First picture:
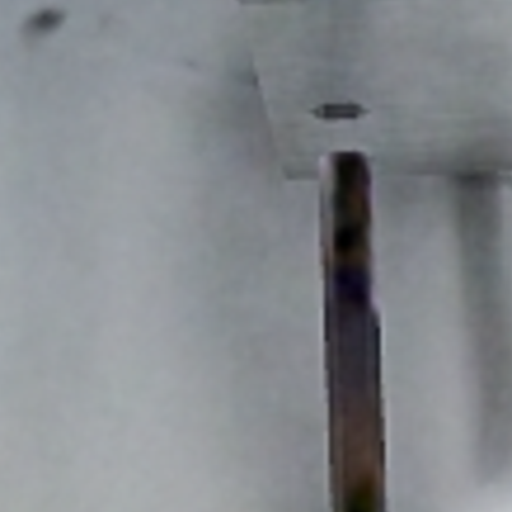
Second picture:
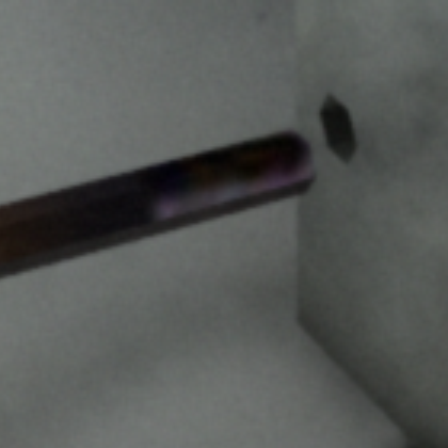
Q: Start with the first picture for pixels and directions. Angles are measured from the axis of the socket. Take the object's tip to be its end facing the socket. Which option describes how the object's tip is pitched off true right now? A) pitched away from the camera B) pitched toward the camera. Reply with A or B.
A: A
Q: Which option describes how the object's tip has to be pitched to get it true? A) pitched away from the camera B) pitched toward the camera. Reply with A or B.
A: B
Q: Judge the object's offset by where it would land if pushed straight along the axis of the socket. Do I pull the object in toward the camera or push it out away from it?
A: Pull it in toward the camera, 2 mm.
